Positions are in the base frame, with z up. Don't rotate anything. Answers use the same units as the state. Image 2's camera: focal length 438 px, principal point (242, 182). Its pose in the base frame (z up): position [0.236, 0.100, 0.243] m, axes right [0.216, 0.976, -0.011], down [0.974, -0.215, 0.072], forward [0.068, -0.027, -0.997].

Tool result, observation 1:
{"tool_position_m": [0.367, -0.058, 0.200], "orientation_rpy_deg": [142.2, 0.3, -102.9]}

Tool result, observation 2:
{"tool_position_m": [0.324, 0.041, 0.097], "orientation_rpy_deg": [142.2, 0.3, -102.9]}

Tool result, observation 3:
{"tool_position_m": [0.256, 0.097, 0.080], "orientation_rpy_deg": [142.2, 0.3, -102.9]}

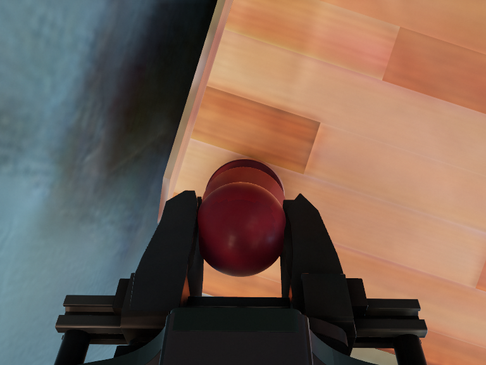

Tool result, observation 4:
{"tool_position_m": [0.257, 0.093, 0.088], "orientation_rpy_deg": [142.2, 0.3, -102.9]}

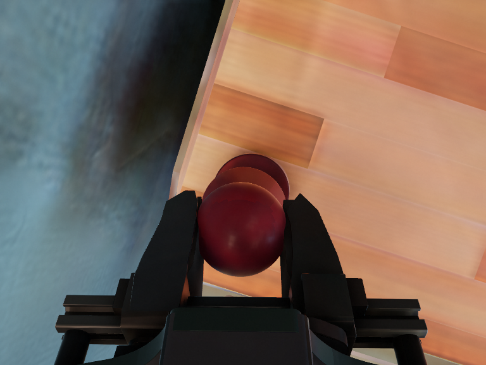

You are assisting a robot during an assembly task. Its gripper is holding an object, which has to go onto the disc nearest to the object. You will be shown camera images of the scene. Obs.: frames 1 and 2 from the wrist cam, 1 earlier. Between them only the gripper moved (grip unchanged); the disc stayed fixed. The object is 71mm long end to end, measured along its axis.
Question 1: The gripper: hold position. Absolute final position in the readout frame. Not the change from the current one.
[0.257, 0.093, 0.088]
